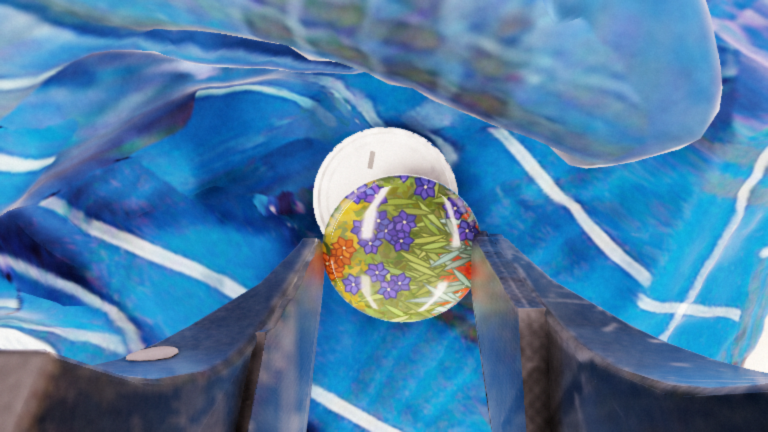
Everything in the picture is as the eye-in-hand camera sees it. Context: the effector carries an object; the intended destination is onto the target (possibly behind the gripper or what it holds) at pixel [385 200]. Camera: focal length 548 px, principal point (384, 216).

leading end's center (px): (402, 249)
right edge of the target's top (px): (459, 201)
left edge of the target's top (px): (312, 200)
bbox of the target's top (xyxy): [312, 127, 458, 270]
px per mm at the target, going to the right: 3.5
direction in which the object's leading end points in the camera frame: [0.03, -0.36, 0.93]
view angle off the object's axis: 25 degrees

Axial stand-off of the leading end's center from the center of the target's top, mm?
Hard to tell when looking along the axis: roughly 5 to 22 mm. A look from the side would help.
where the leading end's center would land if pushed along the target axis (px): (402, 241)
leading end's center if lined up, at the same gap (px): (383, 206)

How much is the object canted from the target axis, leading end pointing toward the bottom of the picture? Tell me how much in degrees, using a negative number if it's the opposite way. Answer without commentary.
-9

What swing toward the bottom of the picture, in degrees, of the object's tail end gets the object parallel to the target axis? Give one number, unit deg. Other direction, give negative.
-9

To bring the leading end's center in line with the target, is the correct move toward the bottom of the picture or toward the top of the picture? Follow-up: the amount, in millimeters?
up, 11.9 mm

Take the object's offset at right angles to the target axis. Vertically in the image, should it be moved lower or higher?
Higher

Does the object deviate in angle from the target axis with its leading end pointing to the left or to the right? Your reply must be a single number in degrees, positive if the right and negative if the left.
-1

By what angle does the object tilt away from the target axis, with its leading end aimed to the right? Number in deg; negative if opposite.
-1
